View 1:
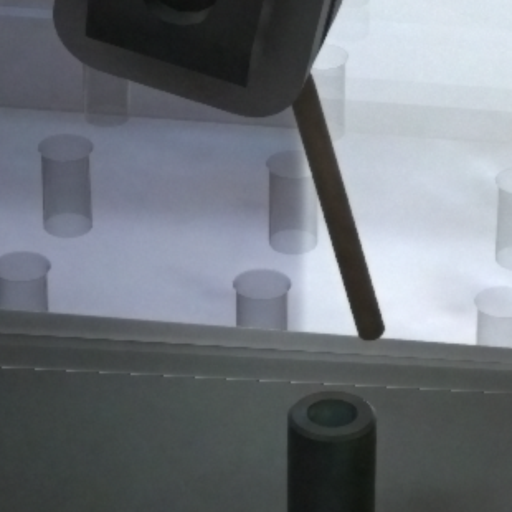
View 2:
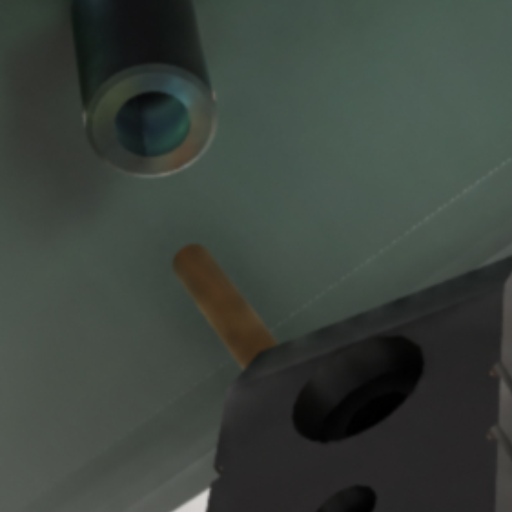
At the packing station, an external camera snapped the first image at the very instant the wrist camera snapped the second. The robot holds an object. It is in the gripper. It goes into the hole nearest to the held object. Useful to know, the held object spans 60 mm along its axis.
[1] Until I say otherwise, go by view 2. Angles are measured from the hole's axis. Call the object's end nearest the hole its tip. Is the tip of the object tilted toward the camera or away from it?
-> away
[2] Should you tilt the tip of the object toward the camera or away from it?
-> toward
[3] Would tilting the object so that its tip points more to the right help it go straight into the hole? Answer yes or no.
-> yes
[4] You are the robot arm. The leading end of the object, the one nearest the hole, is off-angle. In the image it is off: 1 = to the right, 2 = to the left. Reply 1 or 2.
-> 2
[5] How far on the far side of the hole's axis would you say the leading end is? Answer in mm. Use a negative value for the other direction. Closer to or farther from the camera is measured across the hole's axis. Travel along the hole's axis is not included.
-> 7.4
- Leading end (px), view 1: (372, 334)
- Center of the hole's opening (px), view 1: (332, 413)
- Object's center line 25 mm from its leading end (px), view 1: (303, 96)
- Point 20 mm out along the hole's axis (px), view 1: (334, 220)
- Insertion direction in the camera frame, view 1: [-0.05, 0.85, 0.53]
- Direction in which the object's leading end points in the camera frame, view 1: [0.21, 0.83, 0.53]
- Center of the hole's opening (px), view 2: (152, 124)
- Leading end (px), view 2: (191, 261)
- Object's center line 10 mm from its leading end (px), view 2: (241, 329)
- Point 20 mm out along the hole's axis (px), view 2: (185, 316)
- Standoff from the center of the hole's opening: 4.2 mm
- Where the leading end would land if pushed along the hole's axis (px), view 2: (184, 223)
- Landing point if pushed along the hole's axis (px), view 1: (371, 373)
